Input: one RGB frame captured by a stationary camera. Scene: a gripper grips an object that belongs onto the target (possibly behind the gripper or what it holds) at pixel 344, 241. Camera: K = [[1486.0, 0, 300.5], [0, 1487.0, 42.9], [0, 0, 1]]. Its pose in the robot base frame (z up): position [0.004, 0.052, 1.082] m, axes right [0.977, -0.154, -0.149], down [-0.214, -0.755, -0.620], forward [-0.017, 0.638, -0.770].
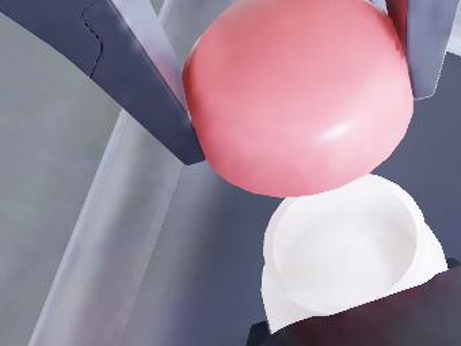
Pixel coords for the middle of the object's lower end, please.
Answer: (303, 109)
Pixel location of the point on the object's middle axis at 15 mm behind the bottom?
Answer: (289, 55)
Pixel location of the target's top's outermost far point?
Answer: (328, 174)
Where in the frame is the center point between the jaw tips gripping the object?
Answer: (297, 125)
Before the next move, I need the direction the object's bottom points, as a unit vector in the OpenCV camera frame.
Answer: [0.18, 0.69, 0.71]
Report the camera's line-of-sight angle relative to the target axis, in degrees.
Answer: 31.9°
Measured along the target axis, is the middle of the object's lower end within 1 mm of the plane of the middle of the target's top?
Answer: no
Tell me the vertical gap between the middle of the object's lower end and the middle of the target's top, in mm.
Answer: 36.6 mm
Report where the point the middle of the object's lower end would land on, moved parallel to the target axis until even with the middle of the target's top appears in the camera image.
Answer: (329, 212)
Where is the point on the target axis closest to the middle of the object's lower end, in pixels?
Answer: (319, 139)
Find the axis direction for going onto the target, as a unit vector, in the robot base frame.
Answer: [0.00, 0.00, -1.00]
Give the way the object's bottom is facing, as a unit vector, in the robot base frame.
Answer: [0.02, -0.10, -1.00]
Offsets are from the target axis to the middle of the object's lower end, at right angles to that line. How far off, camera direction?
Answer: 7.6 mm too far from the camera.
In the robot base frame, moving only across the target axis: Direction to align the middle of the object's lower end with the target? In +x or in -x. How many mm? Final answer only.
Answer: +x, 1.9 mm
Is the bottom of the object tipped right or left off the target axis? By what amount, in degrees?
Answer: right, 0.8°
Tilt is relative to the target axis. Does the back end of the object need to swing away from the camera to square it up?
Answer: No
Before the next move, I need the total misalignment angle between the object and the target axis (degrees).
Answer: 5.5°
